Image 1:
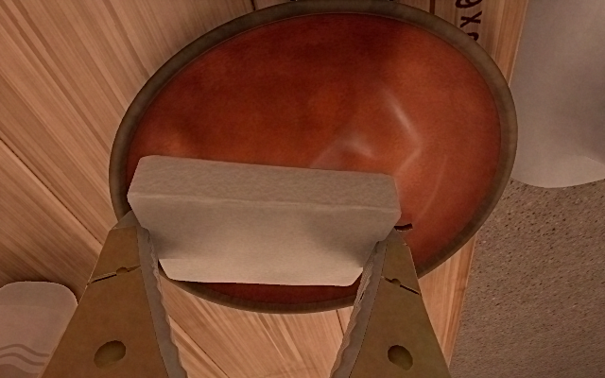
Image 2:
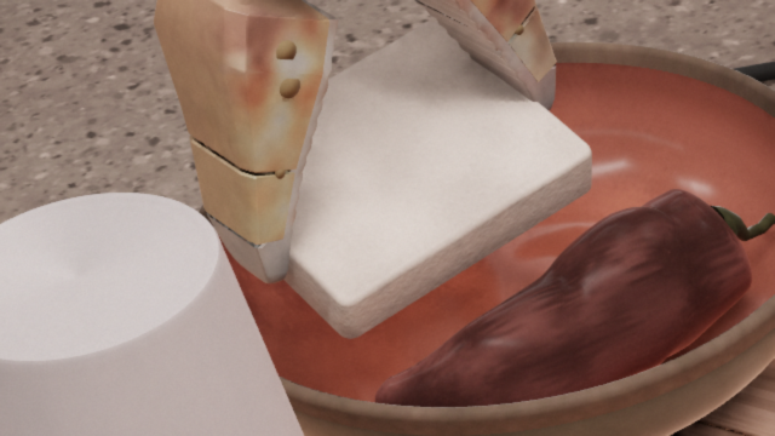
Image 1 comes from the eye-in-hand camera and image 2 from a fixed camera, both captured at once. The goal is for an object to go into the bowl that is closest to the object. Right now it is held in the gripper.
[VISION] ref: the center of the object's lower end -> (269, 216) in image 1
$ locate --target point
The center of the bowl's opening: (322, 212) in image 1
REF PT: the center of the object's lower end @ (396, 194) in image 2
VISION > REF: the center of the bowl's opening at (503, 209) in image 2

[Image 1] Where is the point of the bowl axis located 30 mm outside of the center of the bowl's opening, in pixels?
(334, 256)
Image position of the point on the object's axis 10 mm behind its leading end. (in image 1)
(268, 235)
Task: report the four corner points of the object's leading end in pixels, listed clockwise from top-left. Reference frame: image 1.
(139, 151), (398, 172), (348, 255), (176, 247)
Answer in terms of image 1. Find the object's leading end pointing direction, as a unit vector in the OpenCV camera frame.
[-0.02, -0.82, 0.58]
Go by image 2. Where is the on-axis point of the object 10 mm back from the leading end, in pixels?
(394, 172)
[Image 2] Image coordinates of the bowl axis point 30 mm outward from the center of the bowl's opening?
(491, 127)
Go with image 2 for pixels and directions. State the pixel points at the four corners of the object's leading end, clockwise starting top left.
(198, 197), (438, 55), (595, 190), (349, 346)
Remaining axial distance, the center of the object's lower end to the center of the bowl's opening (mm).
15.5 mm
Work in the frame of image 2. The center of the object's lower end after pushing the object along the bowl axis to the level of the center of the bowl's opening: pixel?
(403, 236)
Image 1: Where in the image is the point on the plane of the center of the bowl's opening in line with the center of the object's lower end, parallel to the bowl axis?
(267, 194)
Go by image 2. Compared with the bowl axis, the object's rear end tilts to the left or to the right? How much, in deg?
right, 5°
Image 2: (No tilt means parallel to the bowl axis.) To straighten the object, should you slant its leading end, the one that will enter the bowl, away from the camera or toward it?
toward
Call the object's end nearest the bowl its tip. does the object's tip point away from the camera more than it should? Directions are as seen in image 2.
yes
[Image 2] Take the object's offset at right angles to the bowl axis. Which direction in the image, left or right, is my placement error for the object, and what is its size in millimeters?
Left, 32.1 mm
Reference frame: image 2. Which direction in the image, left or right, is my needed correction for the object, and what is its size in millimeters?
Right, 32.1 mm
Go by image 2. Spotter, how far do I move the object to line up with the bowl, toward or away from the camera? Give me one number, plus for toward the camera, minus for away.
-5.7 mm
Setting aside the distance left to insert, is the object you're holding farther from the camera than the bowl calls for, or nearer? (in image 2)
Nearer
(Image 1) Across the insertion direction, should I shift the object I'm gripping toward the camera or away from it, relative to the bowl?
I should shift it away from the camera.
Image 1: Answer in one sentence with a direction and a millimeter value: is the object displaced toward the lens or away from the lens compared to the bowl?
It is displaced 19.0 mm toward the lens.
